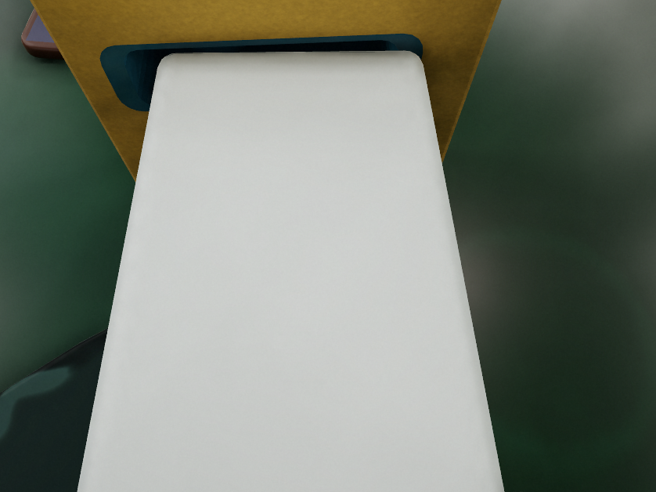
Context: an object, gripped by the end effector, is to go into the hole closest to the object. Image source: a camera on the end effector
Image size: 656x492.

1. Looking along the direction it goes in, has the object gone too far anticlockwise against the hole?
No
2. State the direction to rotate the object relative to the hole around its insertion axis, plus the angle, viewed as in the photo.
counterclockwise, 2.0°
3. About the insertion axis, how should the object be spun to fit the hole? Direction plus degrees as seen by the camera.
CCW 2.0°
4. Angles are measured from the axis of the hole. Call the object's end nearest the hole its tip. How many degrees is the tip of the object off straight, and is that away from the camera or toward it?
5.1°, away from the camera
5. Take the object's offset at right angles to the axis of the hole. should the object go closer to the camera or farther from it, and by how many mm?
farther from the camera, 3.9 mm
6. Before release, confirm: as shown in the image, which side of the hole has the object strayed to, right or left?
Right
